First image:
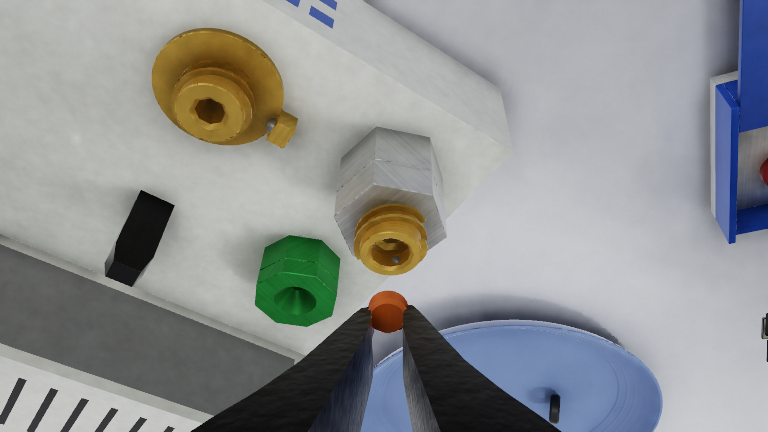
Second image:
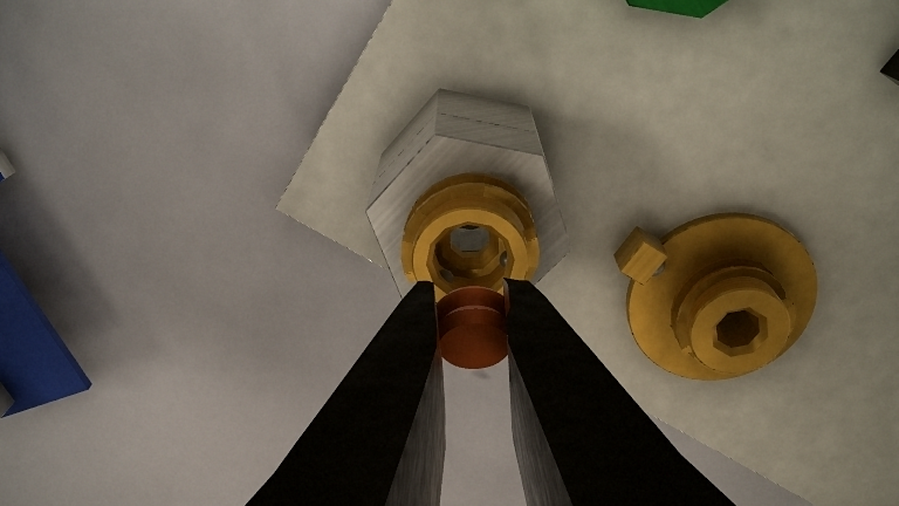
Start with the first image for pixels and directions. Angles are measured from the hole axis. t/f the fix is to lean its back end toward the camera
false

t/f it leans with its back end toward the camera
true

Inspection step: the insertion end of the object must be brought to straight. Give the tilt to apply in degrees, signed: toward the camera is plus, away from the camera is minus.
18°

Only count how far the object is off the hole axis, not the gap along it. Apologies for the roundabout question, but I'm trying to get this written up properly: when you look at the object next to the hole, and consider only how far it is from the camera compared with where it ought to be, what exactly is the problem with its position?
It's too far from the camera

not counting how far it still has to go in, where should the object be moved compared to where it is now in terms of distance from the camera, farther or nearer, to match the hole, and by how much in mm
nearer, 2 mm

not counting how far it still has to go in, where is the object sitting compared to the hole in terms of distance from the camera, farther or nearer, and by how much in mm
farther, 2 mm
